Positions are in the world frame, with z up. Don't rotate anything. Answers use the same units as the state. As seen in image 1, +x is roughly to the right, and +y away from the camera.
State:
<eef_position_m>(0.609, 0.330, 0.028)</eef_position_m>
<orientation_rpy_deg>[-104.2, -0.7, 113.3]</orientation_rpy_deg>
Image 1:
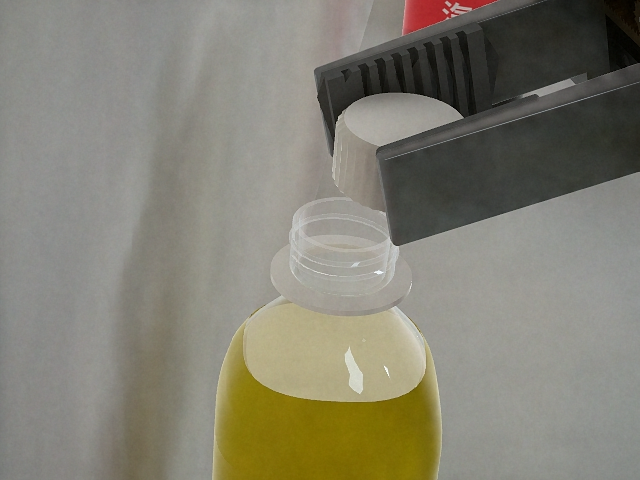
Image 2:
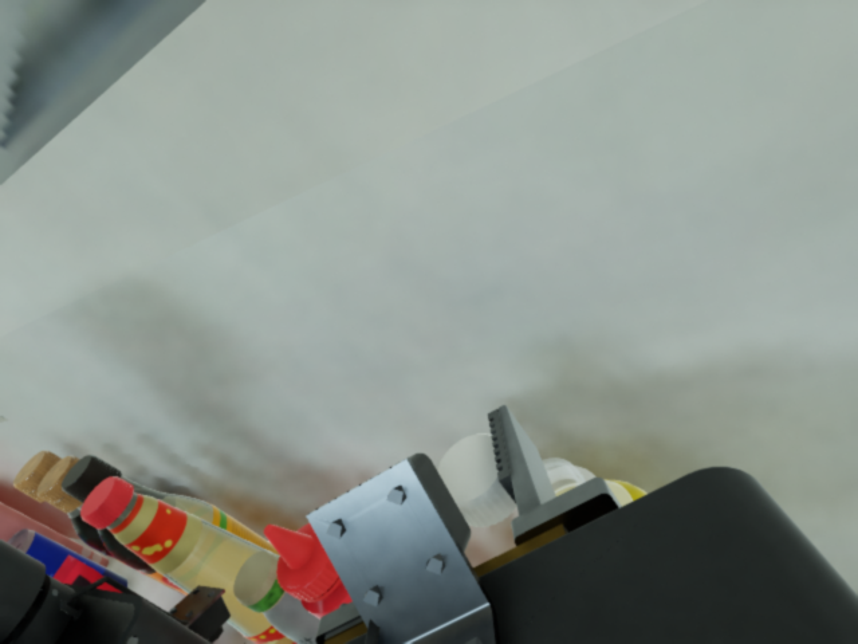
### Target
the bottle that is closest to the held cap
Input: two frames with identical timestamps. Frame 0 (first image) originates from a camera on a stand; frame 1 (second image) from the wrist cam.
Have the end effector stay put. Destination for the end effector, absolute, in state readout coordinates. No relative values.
(0.609, 0.330, 0.028)
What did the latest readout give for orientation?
[-104.2, -0.7, 113.3]
